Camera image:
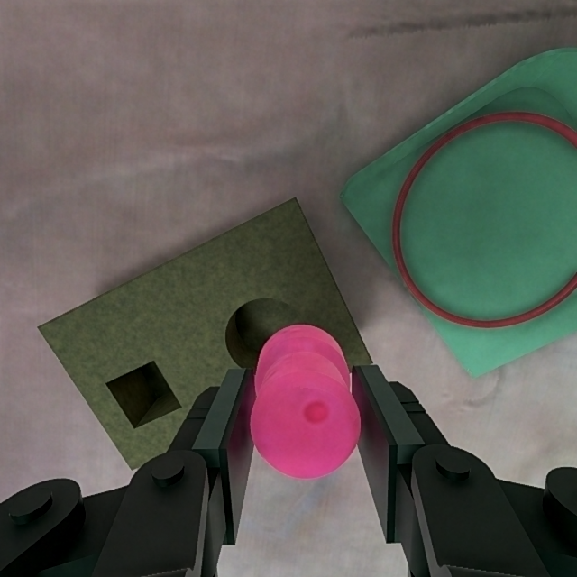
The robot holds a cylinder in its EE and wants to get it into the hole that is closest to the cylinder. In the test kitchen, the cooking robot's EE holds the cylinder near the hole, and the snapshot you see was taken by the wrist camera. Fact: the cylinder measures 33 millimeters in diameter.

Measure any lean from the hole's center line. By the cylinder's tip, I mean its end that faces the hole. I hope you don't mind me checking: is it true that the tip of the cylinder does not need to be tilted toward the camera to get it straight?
No
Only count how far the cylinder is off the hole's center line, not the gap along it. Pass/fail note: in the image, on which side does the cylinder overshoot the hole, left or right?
Right
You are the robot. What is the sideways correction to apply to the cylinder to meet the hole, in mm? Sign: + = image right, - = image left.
-15.6 mm
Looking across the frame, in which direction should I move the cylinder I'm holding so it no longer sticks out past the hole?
To the left.
